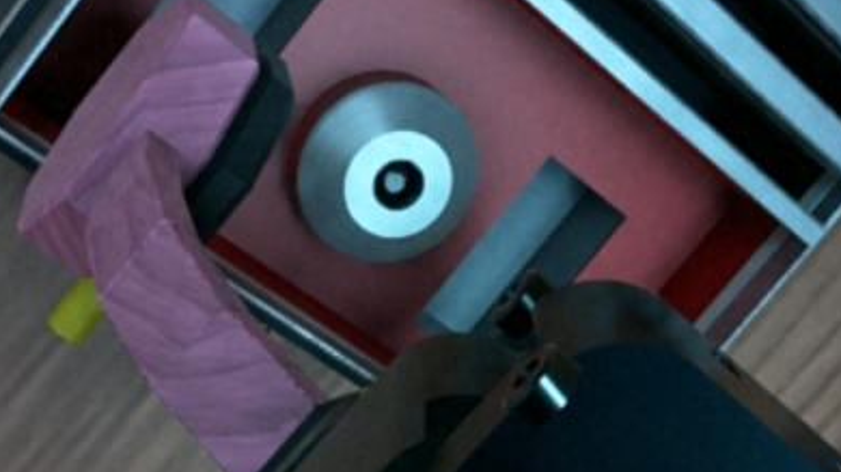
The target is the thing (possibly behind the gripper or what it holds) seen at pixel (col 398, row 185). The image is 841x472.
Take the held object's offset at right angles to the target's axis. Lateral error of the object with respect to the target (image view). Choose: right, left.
Left

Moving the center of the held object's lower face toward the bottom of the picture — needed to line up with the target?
No

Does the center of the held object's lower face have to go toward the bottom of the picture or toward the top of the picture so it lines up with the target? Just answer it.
Up

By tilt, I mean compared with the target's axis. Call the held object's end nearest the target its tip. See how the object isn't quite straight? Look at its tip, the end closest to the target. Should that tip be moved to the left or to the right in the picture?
Left

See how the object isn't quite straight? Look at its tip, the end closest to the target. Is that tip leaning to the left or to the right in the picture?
Right

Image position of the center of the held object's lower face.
[351, 253]

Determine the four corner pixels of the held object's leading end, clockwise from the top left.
[144, 21], [600, 372], [527, 451], [69, 117]

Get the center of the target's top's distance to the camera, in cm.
31.1 cm

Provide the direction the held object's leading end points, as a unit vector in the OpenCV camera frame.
[-0.14, -0.42, 0.90]

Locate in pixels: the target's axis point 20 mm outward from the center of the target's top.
[427, 219]

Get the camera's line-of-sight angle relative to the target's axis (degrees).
25 degrees

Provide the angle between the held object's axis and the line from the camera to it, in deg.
22 degrees

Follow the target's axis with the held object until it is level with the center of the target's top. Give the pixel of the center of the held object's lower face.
[318, 204]
